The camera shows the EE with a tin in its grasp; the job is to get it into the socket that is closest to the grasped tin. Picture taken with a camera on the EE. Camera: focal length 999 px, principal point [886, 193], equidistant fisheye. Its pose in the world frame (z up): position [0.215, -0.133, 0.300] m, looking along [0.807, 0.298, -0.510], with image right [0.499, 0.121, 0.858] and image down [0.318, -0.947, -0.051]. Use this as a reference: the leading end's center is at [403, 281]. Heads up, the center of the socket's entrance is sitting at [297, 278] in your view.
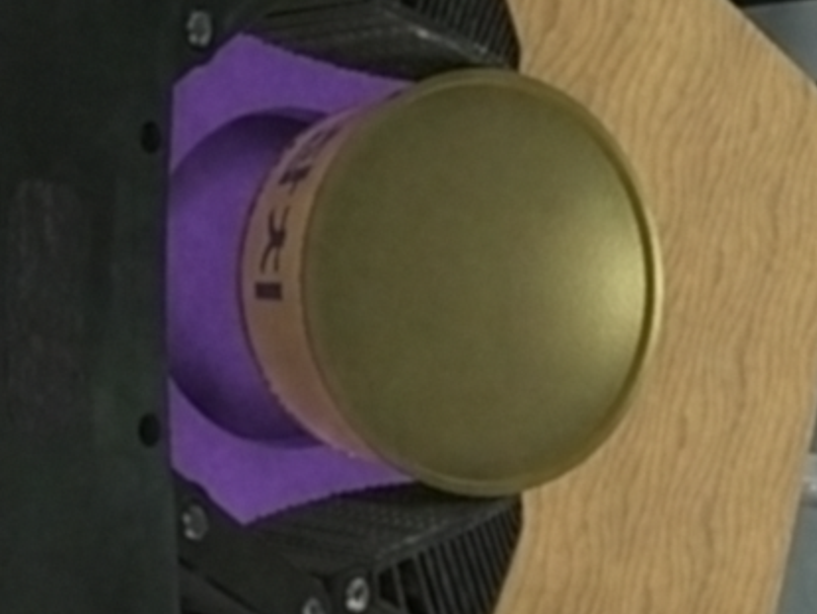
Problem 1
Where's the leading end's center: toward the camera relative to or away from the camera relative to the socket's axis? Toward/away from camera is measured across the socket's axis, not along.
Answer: Away

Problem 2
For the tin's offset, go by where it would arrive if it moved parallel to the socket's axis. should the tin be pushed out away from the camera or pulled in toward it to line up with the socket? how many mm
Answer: pulled in toward the camera, 8.6 mm

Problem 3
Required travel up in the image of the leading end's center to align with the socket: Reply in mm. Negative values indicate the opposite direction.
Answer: 0.1

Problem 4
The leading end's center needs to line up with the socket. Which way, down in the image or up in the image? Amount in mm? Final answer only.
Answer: 0.1 mm up

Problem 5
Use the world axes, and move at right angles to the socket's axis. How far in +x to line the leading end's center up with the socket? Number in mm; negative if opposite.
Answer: -8.3

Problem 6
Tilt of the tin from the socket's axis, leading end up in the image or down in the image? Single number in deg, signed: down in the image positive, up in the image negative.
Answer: 1

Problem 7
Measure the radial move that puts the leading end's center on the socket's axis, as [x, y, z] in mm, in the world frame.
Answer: [-8.3, -2.0, 0.0]

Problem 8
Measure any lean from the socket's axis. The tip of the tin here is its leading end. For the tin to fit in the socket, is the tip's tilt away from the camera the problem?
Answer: Yes

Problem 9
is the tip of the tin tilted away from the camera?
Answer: yes

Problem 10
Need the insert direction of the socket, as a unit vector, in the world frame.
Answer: [0.00, 0.00, -1.00]

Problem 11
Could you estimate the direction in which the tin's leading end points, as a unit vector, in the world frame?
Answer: [0.09, 0.01, -1.00]
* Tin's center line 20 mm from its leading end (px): [449, 282]
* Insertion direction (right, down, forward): [-0.86, 0.05, 0.51]
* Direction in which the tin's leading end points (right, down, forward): [-0.81, 0.07, 0.59]
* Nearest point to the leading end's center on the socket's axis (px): [368, 280]
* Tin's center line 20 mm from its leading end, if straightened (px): [457, 283]
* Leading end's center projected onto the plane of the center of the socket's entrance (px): [329, 279]
